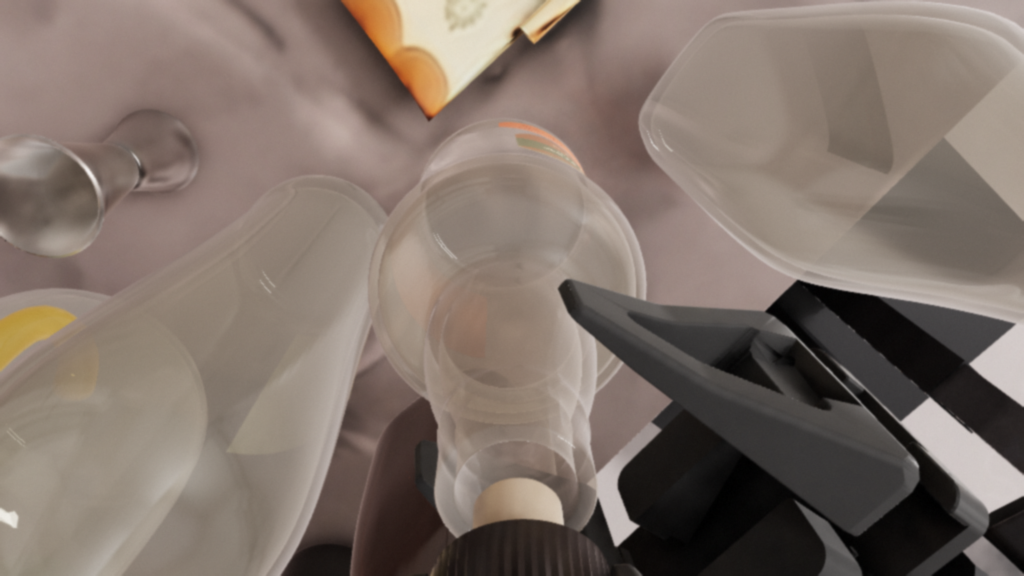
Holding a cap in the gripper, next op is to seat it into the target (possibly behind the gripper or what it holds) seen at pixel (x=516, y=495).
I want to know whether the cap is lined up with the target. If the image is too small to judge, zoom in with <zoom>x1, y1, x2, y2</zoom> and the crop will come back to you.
<zoom>390, 326, 640, 576</zoom>
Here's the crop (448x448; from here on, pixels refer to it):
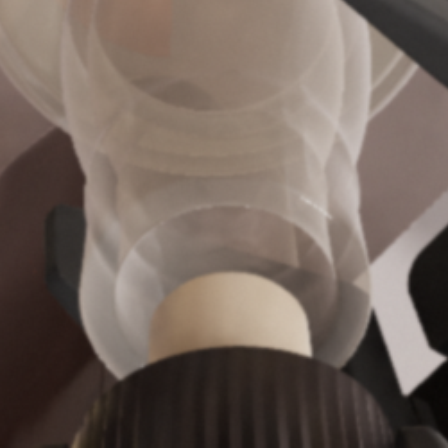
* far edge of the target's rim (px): (230, 394)
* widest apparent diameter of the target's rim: 225 px
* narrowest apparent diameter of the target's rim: 184 px
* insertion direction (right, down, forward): [-0.02, -0.37, 0.93]
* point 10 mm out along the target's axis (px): (229, 373)
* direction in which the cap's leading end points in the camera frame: [-0.03, -0.48, 0.87]
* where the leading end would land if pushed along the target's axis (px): (226, 291)
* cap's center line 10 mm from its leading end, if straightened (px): (231, 399)

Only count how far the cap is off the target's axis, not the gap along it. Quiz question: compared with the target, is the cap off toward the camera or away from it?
Toward it

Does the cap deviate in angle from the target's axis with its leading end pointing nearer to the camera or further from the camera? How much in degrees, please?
8 degrees nearer
